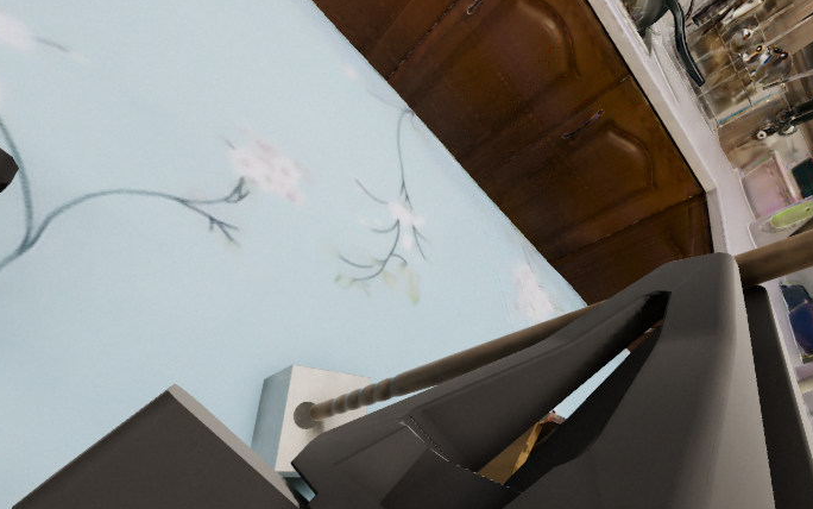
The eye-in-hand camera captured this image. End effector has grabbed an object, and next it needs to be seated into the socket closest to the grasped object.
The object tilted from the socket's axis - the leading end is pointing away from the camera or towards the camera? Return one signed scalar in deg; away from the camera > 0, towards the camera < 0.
1
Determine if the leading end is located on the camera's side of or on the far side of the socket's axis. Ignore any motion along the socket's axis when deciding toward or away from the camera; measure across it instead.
far side
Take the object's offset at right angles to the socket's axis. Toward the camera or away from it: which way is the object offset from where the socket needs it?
Away
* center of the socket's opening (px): (307, 415)
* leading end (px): (317, 412)
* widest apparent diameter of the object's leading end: 18 px
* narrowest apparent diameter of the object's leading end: 17 px
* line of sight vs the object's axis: 25°
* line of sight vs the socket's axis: 24°
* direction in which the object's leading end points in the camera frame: [-0.71, 0.33, 0.62]
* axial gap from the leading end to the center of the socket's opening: 2.4 mm
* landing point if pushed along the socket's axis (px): (314, 413)
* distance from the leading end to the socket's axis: 3.6 mm
